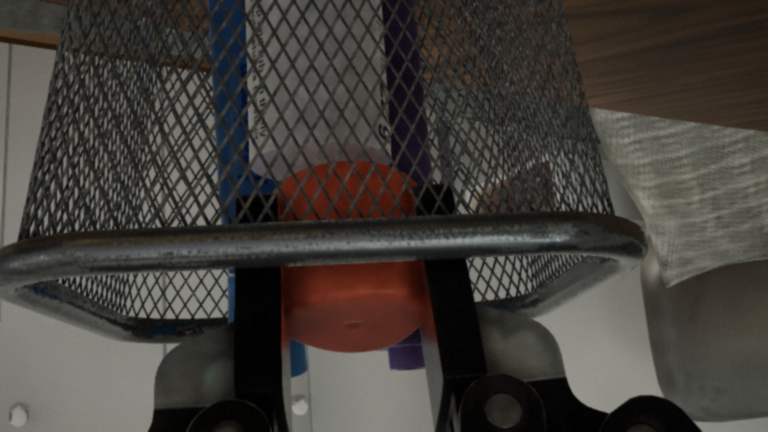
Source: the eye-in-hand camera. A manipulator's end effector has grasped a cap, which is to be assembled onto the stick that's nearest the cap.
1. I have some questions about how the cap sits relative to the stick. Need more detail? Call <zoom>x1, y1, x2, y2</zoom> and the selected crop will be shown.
<zoom>220, 20, 550, 350</zoom>
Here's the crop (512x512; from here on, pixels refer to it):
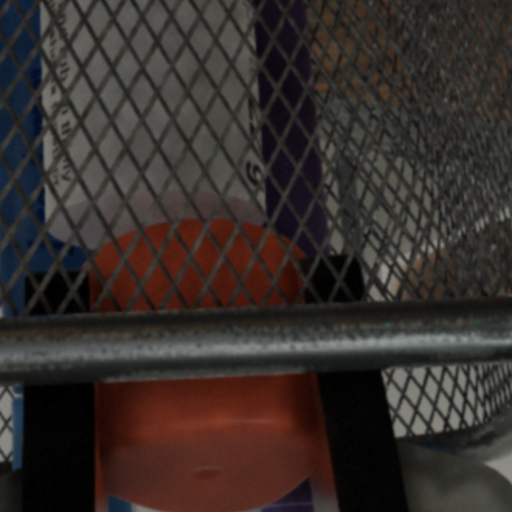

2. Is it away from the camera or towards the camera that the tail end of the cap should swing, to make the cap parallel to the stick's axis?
Away

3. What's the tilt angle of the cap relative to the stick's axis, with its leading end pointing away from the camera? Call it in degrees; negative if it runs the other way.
17

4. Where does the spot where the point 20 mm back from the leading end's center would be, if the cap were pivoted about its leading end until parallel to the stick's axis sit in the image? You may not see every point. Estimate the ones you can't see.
(203, 450)

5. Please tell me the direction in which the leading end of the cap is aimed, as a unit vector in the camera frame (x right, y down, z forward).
[-0.08, -0.87, 0.49]

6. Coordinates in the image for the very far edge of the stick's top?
(159, 253)

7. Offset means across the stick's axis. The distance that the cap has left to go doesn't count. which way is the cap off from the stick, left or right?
right

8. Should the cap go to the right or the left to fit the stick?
It should go to the left.

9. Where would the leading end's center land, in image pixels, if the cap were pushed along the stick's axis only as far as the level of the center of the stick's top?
(191, 222)

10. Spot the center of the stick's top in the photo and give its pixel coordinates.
(156, 224)

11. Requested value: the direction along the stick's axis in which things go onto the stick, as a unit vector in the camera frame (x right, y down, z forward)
[-0.06, -0.97, 0.22]

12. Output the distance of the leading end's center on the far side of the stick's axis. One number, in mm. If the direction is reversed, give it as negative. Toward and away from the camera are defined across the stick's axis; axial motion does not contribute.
0

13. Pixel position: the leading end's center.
(194, 282)

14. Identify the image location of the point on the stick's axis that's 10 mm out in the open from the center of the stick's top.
(160, 306)
